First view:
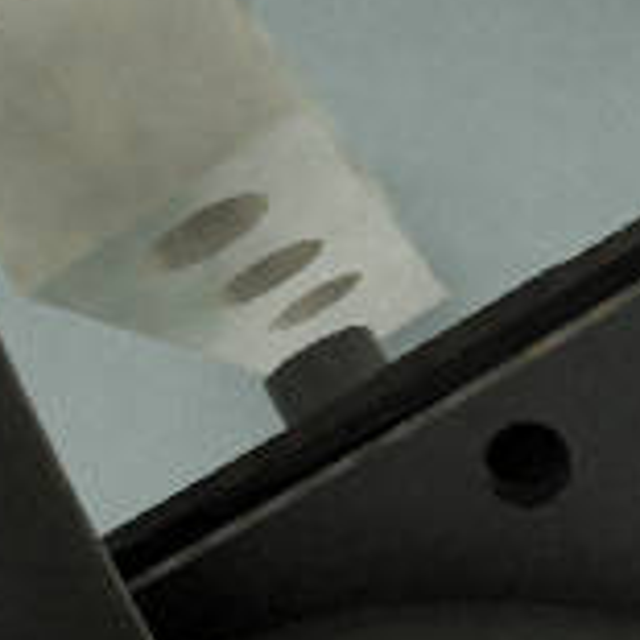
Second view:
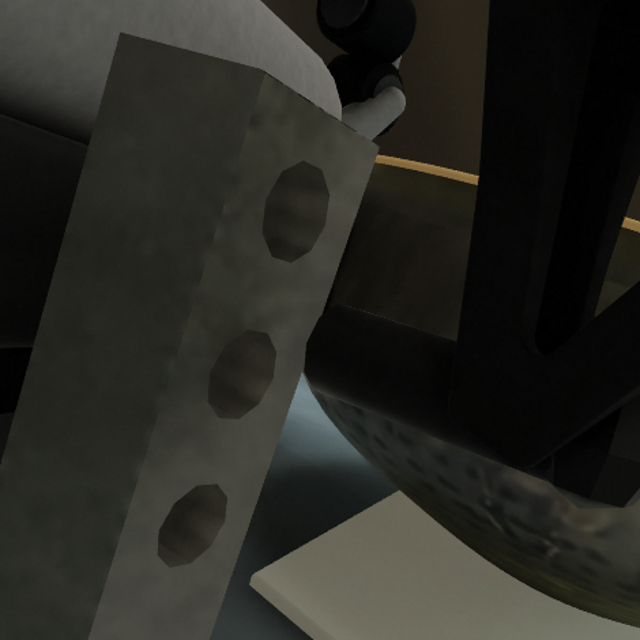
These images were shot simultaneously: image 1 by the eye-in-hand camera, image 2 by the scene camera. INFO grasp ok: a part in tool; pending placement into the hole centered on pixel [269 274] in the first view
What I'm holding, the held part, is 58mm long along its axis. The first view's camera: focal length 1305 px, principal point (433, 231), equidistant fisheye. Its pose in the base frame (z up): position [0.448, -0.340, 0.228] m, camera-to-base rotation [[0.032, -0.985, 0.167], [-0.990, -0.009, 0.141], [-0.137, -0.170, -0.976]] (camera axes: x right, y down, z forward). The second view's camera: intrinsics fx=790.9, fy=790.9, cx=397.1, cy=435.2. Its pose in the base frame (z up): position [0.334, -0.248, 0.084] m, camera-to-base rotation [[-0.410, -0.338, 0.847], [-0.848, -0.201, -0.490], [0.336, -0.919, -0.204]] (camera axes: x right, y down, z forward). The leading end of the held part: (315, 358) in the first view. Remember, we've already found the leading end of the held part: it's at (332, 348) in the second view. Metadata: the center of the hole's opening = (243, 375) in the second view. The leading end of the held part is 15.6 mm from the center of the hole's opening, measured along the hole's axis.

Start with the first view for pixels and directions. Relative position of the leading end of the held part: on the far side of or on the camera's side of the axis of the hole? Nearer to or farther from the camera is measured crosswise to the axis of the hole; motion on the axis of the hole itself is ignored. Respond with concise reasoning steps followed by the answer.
The first view: leading end at (315, 358), hole at (269, 274)
The second view: leading end at (332, 348), hole at (243, 375)
Let g be the gap along the axis, d the offset away from the first view's camera, and s the offset to the right in the first view
s ≈ -0.5 mm
In the first view it looks 12.2 mm out along the axis: 0.97 g + 0.25 d = 12.2
In the second view it looks -11.0 mm across the axis (down is positive): 1.0 d - 0.09 s = -11.0
Solving: g = 15.4 mm, d = -11.0 mm
=> Camera's side
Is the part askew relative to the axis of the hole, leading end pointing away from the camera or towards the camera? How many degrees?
4° away
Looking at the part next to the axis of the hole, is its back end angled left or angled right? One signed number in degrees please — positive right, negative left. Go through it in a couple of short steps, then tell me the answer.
Leading end at (315, 358)
10 mm back along its center line: (354, 425)
If it were straight, that would be at (355, 425)
The difference has a component of 1.5 px left
At about 7.93 px/mm, that's 1.5 / 7.93 = 0.2 mm
Its back end leans asin(0.2 / 10) = 1° that way, so its leading end points right
=> -1
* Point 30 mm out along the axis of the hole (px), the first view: (381, 459)
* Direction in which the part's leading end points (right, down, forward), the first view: [-0.51, -0.82, 0.28]
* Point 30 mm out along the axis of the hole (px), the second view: (375, 440)
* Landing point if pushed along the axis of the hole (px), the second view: (265, 318)
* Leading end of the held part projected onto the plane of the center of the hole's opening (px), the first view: (255, 257)
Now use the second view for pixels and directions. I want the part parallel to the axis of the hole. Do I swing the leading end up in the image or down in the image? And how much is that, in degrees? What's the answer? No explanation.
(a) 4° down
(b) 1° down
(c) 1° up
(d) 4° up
d
